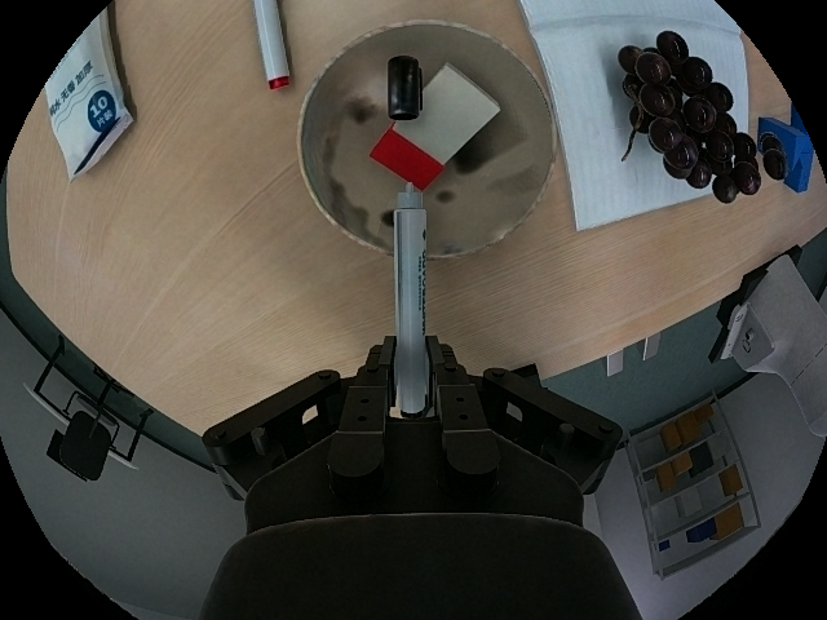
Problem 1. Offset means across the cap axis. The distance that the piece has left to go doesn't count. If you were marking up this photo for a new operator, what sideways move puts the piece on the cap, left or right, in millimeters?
Left, 2.3 mm

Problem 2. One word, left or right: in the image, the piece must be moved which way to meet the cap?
left

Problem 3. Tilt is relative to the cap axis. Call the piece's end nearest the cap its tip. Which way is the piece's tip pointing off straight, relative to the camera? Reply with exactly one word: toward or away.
away

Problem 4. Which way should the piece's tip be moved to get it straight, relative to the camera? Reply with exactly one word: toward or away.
toward

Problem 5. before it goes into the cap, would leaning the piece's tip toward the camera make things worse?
no
